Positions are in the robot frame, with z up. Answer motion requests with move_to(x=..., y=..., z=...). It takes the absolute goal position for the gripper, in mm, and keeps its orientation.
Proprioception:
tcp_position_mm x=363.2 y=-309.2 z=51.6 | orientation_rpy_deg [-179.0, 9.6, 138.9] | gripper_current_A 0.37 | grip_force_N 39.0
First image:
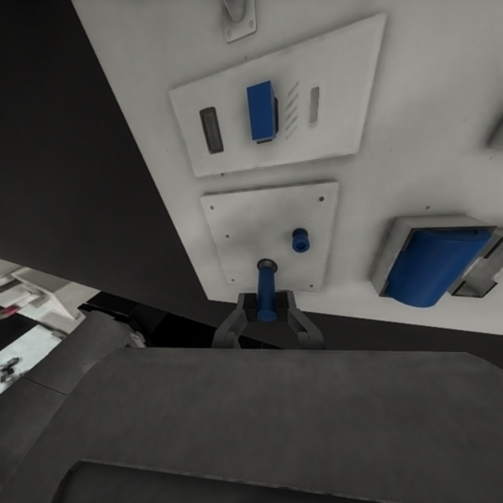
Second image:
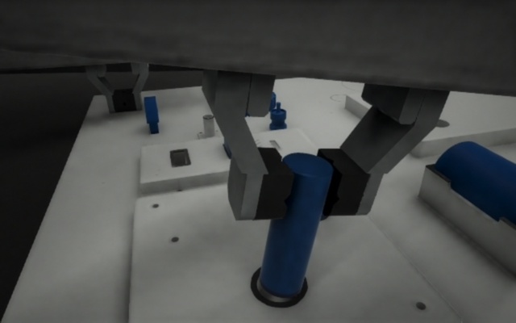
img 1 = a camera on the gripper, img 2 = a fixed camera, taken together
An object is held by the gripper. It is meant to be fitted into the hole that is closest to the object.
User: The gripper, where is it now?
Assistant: x=363.2 y=-309.2 z=51.6
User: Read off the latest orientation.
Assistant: [-179.0, 9.6, 138.9]
